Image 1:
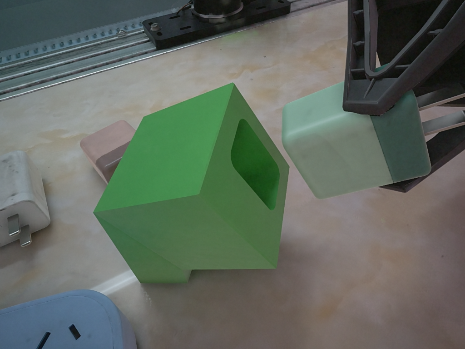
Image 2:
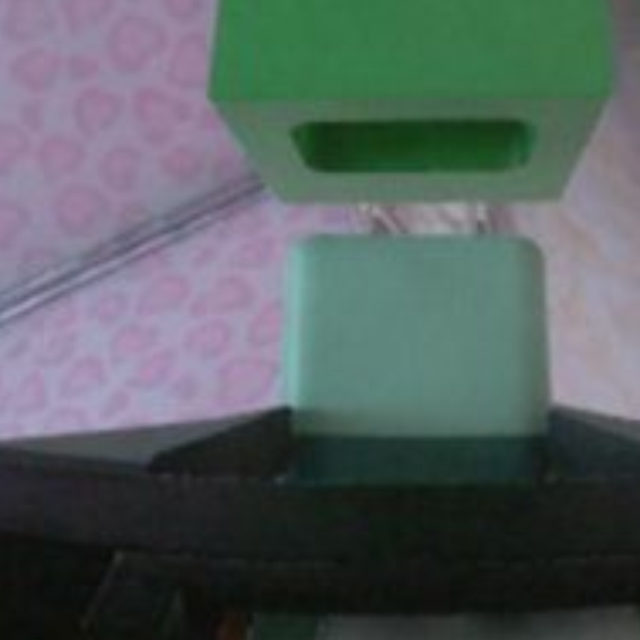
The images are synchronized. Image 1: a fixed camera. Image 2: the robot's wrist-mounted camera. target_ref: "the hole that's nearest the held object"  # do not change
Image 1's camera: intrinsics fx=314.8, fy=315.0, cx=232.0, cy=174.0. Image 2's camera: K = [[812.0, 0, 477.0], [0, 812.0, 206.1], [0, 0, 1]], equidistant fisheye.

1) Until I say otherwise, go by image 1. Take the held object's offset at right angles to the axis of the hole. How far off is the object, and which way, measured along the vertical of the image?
1 mm toward the top
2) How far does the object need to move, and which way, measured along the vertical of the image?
1 mm toward the bottom
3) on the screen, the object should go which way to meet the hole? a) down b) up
a
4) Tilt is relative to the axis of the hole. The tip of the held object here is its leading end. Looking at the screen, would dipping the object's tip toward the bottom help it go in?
No
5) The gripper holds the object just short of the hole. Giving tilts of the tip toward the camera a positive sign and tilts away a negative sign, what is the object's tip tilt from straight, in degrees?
+4.6°
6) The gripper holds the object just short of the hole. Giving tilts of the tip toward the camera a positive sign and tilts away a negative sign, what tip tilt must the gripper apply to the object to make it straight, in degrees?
-4.6°
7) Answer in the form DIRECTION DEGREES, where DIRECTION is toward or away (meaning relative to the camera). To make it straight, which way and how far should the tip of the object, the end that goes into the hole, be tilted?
away 4.6
